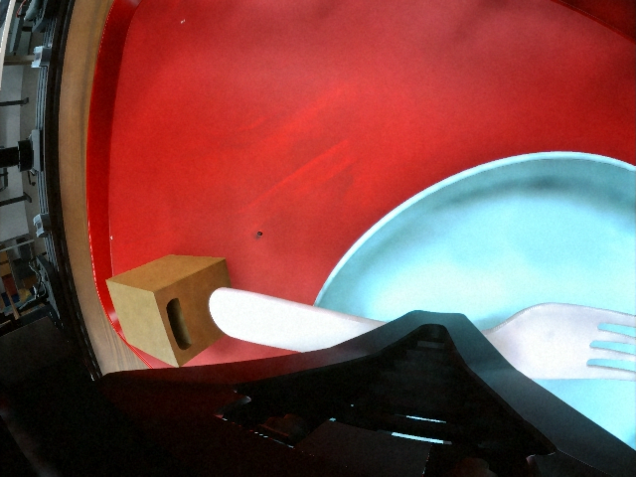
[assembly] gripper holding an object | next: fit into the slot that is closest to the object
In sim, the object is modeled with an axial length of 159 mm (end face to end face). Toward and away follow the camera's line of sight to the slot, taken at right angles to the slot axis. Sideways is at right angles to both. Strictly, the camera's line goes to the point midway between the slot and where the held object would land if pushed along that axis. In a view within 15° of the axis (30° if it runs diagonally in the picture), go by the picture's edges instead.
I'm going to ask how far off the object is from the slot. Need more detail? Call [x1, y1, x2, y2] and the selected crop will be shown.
[80, 130, 360, 410]
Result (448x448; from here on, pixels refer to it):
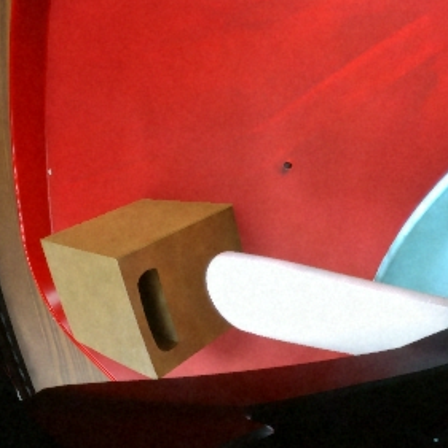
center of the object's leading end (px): (211, 287)
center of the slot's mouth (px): (157, 312)
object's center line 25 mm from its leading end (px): (283, 302)
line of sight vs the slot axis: 39 degrees
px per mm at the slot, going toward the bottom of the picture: 3.5
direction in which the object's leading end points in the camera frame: [-0.88, 0.00, 0.47]
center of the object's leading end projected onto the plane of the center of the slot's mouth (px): (171, 278)
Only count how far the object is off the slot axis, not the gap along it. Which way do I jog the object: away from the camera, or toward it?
toward
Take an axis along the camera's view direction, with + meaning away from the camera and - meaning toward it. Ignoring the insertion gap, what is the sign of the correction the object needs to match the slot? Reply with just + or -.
-
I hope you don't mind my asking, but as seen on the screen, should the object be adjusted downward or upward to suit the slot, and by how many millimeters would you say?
Downward, 10.6 mm
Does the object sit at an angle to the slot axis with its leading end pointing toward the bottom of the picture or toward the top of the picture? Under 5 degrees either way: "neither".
neither
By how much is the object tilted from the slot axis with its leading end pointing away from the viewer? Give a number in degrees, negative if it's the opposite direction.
1
